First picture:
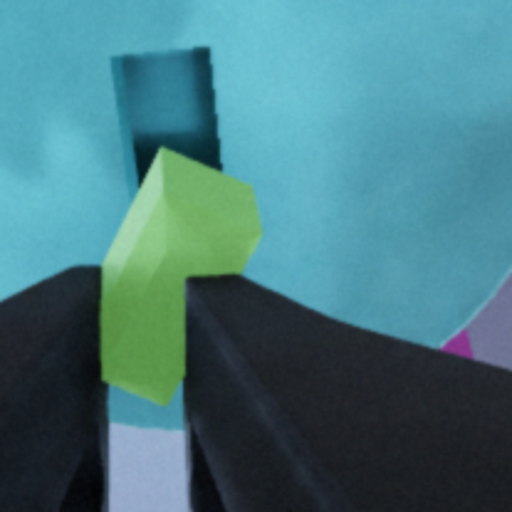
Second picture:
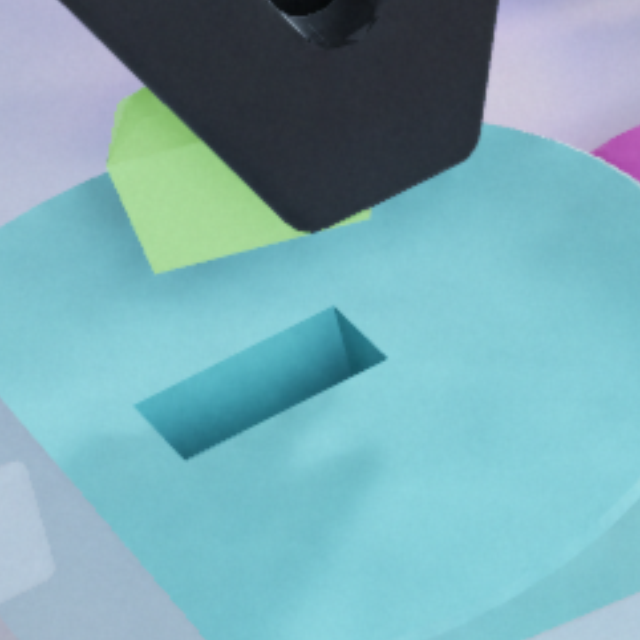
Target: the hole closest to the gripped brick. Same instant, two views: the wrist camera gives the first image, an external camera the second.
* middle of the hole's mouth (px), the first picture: [169, 139]
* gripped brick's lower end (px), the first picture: [162, 250]
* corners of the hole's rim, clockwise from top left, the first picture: [109, 56], [209, 46], [226, 219], [133, 225]
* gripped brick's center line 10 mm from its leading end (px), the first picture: [164, 305]
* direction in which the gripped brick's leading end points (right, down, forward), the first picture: [0.10, -0.40, 0.91]
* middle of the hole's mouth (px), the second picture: [260, 382]
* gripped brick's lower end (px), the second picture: [266, 214]
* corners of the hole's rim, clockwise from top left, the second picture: [132, 405], [333, 305], [388, 358], [185, 461]
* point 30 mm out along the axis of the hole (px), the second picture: [165, 42]
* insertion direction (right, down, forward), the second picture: [0.22, 0.82, 0.54]
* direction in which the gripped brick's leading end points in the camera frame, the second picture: [0.34, 0.80, 0.49]
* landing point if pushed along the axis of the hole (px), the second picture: [306, 360]
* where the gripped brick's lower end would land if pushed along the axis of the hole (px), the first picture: [172, 177]
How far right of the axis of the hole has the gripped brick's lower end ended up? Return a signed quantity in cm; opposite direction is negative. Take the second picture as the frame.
+0.36
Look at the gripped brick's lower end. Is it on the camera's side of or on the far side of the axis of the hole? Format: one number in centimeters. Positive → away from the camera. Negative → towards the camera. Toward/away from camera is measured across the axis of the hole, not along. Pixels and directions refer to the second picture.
+0.10
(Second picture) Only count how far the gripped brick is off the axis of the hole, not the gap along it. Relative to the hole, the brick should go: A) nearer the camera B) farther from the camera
A
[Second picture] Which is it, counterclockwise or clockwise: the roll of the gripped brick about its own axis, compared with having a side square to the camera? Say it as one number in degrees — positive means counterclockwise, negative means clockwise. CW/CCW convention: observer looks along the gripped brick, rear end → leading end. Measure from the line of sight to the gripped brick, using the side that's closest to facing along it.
-17
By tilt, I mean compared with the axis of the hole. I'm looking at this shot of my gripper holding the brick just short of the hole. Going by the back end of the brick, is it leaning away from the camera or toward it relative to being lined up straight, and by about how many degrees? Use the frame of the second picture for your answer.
Away from the camera, 3°
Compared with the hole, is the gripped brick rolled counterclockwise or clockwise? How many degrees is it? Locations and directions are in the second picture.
clockwise, 32 degrees
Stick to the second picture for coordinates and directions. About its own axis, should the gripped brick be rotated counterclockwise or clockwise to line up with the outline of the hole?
counterclockwise
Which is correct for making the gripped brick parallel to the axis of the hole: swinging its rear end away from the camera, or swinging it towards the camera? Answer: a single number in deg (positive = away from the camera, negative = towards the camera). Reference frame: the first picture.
+7
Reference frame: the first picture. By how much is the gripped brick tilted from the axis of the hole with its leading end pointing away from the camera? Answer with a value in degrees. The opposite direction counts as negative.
+7
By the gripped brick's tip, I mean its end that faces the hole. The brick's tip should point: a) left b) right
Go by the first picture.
b
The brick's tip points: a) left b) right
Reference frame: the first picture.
a
